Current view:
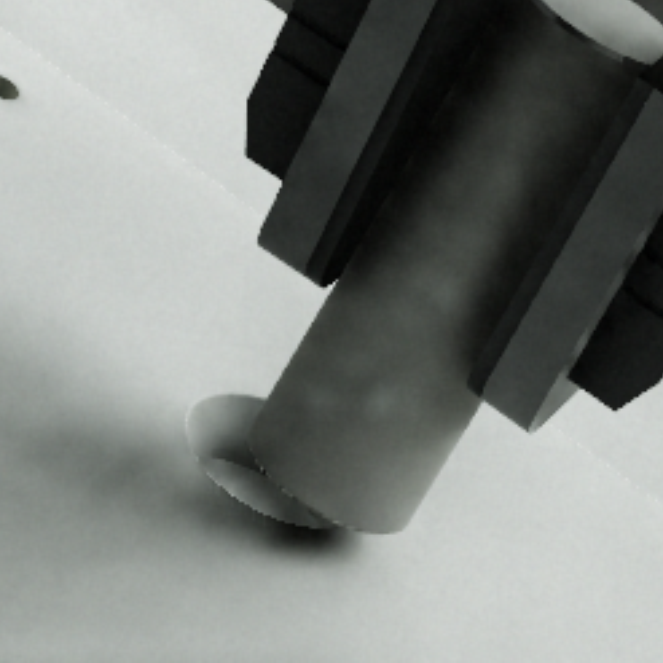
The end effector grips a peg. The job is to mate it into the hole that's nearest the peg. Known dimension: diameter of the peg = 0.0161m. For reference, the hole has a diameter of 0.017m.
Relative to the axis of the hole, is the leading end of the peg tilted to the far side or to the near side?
Near side
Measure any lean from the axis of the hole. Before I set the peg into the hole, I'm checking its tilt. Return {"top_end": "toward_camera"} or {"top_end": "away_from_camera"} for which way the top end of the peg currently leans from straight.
{"top_end": "away_from_camera"}
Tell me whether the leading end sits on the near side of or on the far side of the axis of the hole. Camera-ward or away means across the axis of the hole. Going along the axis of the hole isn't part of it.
Near side
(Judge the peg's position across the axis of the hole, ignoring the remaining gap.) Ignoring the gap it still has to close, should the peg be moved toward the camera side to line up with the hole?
No
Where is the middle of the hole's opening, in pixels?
(276, 458)
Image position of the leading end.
(325, 481)
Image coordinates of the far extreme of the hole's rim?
(302, 414)
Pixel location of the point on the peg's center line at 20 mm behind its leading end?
(437, 295)
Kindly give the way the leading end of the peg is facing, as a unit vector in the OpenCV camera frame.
[-0.47, 0.81, 0.34]
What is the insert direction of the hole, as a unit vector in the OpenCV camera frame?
[-0.41, 0.76, 0.50]
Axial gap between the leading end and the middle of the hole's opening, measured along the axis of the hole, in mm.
3.8 mm
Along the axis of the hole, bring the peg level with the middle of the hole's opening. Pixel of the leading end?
(307, 513)
